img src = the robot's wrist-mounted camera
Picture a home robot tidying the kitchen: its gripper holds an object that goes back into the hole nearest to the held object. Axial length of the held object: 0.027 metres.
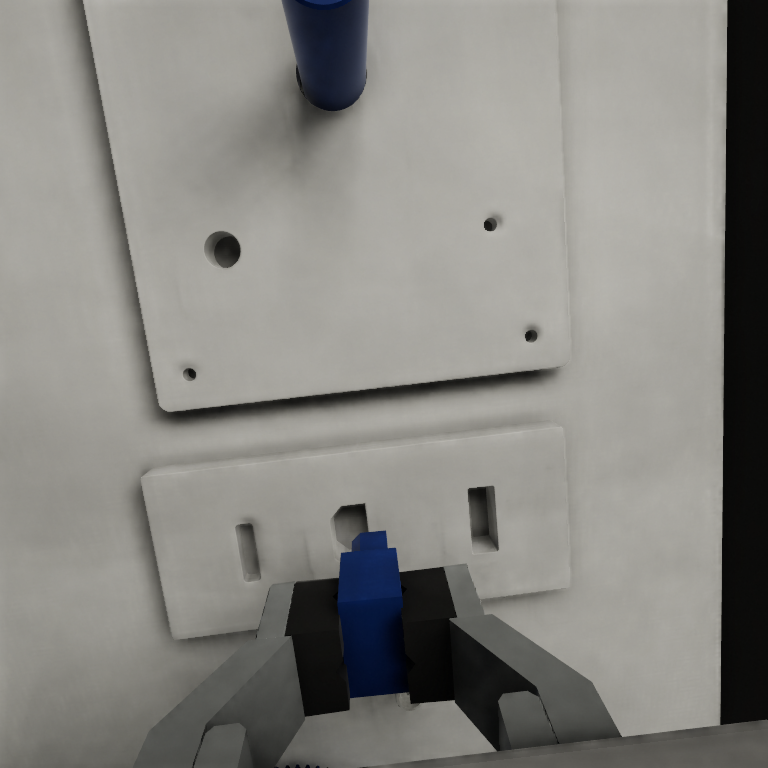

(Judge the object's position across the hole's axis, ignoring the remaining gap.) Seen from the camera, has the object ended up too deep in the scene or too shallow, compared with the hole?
Too shallow
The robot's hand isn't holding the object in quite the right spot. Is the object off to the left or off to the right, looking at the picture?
It's off to the right.
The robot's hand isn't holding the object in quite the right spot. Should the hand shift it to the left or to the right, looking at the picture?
It should shift it to the left.
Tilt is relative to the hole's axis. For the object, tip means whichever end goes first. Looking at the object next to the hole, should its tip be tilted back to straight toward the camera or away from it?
Its tip should be tilted back away from the camera.
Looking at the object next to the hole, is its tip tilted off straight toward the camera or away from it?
Its tip is tilted off toward the camera.
